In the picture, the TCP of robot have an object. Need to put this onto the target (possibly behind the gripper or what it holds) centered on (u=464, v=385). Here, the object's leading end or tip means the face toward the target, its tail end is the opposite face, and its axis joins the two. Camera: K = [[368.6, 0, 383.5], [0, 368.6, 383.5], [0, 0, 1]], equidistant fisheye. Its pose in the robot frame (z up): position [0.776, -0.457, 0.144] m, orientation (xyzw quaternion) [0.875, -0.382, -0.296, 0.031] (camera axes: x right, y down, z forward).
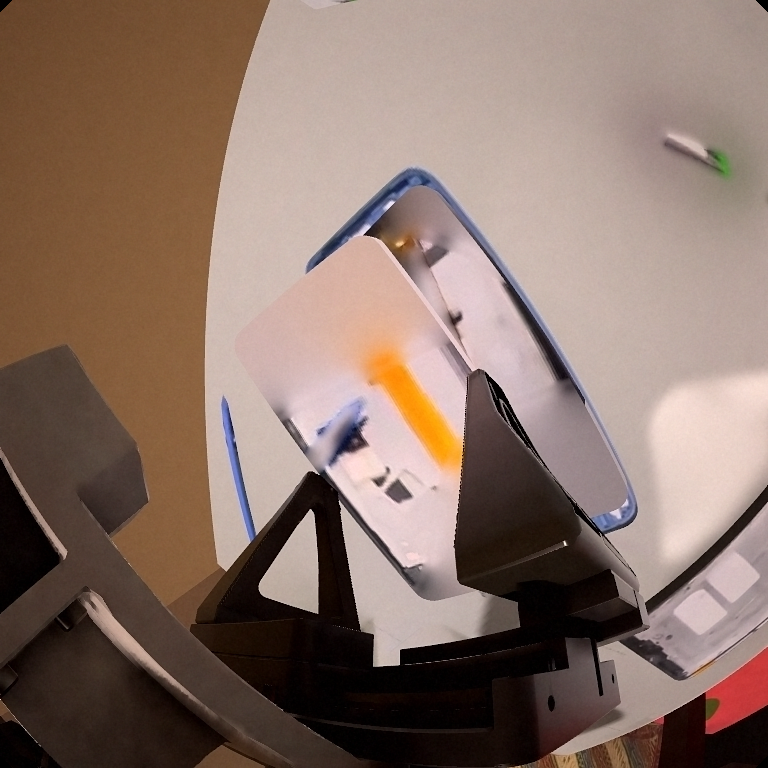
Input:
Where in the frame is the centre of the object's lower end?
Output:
(404, 442)
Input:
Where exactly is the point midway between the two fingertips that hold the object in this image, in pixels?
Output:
(391, 438)
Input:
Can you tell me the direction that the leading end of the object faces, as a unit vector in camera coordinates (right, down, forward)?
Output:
[0.36, -0.29, 0.89]
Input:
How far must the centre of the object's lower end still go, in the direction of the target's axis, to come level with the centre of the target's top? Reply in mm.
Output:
14.7 mm
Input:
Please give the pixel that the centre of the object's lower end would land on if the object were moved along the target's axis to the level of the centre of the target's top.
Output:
(419, 428)
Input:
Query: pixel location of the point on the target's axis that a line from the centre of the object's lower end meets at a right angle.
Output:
(451, 398)
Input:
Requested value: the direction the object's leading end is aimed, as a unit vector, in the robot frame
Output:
[-0.10, 0.11, -0.99]
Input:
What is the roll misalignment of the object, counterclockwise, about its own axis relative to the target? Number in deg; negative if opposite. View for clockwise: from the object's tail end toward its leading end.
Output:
1
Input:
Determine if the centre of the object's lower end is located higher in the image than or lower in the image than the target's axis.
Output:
lower
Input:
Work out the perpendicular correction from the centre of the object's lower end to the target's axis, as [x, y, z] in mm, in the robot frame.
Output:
[28.1, -0.6, 0.0]
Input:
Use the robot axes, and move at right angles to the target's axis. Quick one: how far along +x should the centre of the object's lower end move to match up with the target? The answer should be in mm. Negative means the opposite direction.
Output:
28.1
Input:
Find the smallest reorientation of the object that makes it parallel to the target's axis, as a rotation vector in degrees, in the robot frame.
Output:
[-6, -6, 0]
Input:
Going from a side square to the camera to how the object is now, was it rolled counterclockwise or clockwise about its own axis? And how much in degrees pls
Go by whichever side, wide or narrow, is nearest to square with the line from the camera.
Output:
clockwise, 21°
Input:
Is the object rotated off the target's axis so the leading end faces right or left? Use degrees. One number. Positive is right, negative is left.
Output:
-9
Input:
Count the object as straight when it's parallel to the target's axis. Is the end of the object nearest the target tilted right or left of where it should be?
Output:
left
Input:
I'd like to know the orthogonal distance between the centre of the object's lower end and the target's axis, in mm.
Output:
28.2 mm
